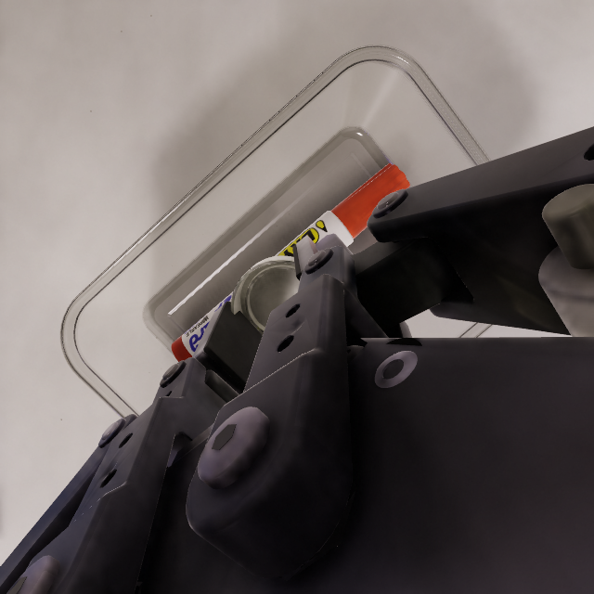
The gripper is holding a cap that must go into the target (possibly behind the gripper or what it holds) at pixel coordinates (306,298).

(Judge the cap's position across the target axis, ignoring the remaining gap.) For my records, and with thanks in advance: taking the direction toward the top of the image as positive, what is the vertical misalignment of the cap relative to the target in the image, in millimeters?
+0.7 mm
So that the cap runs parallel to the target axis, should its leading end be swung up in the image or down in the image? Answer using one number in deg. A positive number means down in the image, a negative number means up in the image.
7
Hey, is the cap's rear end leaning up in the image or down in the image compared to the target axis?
Down
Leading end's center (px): [283, 300]
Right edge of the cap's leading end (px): [328, 300]
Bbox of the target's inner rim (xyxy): [44, 25, 559, 526]
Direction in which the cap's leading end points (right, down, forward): [0.03, -0.27, 0.96]
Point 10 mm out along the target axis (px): [308, 303]
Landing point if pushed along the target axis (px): [282, 297]
